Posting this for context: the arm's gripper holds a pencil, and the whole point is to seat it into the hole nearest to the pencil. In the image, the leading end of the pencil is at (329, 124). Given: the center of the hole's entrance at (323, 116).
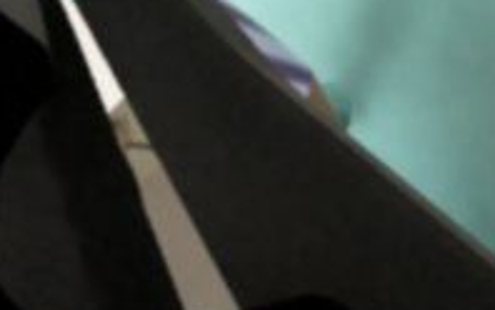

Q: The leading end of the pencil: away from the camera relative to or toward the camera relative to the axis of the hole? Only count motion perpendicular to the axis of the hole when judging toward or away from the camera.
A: Toward

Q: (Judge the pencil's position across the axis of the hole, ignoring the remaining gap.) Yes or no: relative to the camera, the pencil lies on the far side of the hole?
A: No

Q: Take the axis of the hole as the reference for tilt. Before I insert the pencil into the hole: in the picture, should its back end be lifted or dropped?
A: Dropped

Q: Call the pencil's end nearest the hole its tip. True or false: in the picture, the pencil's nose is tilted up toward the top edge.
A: False

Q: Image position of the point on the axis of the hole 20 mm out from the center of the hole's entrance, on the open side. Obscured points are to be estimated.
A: (200, 64)

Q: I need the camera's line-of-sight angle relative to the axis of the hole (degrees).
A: 46.0

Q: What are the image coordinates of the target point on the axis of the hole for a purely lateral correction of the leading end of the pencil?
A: (306, 109)

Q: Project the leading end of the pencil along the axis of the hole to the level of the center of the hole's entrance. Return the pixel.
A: (347, 131)
